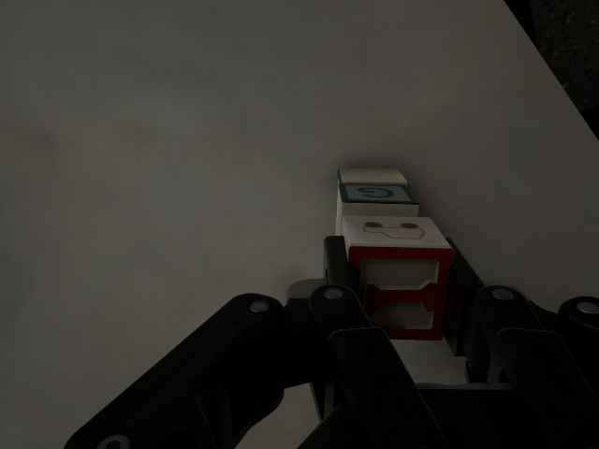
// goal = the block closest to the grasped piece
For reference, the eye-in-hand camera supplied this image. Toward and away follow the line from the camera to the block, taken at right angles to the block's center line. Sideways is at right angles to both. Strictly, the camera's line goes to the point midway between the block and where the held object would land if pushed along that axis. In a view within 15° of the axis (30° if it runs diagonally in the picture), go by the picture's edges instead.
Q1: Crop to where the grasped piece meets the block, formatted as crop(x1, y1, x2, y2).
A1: crop(290, 140, 480, 330)
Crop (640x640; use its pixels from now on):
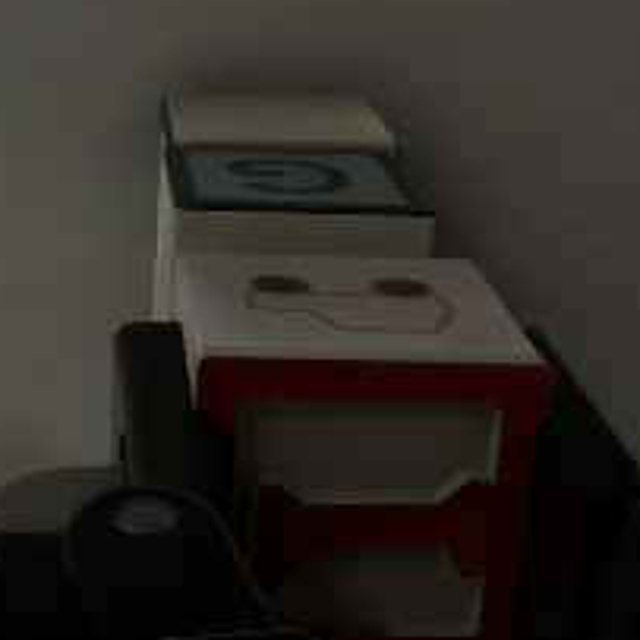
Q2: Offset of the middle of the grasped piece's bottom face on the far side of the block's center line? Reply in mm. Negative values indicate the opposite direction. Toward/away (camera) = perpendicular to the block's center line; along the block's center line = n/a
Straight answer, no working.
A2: -1.7
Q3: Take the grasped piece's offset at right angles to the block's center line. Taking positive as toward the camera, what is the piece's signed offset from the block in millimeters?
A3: +1.7 mm
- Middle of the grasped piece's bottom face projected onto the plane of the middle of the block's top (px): [289, 321]
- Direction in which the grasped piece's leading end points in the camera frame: [0.02, -0.32, 0.95]
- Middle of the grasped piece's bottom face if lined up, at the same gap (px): [323, 405]
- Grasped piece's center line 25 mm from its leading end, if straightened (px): [351, 493]
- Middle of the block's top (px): [296, 333]
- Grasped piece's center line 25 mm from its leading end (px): [352, 496]
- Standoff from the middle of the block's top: 22.1 mm
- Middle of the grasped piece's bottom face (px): [314, 391]
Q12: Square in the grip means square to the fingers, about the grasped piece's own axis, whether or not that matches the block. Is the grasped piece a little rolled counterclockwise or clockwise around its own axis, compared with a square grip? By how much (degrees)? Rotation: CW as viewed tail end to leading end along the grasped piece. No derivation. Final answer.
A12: 0°
